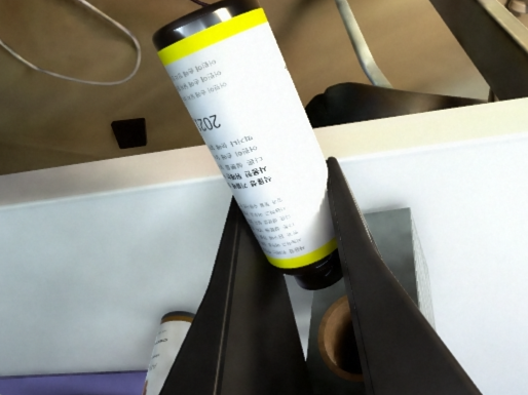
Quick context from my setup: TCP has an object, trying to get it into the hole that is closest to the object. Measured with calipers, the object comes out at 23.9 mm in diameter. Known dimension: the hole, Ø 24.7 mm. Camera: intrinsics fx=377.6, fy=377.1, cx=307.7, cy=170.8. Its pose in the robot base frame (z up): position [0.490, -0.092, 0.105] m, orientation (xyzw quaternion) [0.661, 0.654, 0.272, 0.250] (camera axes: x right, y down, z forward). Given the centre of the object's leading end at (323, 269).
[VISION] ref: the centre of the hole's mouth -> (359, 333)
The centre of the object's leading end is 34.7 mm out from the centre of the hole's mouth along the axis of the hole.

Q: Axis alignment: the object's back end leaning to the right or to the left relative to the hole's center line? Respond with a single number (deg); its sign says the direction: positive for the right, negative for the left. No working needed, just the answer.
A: -2.2
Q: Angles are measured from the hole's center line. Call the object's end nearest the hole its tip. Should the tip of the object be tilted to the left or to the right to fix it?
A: The tip should be tilted to the left.
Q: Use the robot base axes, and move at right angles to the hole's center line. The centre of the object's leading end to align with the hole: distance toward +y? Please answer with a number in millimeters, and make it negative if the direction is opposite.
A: 0
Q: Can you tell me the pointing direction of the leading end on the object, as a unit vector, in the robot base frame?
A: [0.87, 0.36, 0.33]
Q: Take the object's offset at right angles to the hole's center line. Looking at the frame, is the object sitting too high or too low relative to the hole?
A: Too high
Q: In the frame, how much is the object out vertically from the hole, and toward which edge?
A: 4 mm, toward the top edge
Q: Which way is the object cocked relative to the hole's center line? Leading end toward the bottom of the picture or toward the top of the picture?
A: Down
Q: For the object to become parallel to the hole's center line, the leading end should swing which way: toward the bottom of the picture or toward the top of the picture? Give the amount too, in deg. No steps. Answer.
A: Up, 19.4°
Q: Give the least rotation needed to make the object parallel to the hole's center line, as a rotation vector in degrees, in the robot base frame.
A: [-7, 18, -2]
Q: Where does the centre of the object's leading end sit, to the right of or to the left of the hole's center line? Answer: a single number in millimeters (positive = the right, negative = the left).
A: 0
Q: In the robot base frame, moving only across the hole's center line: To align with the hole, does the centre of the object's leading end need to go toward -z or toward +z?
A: +z
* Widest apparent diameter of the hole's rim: 77 px
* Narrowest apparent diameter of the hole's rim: 72 px
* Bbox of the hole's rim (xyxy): [323, 297, 397, 374]
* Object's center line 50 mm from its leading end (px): (244, 102)
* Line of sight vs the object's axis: 54.5°
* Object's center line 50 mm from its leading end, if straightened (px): (235, 136)
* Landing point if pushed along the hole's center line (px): (357, 321)
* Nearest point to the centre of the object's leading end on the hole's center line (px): (324, 282)
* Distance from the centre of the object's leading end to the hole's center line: 4 mm
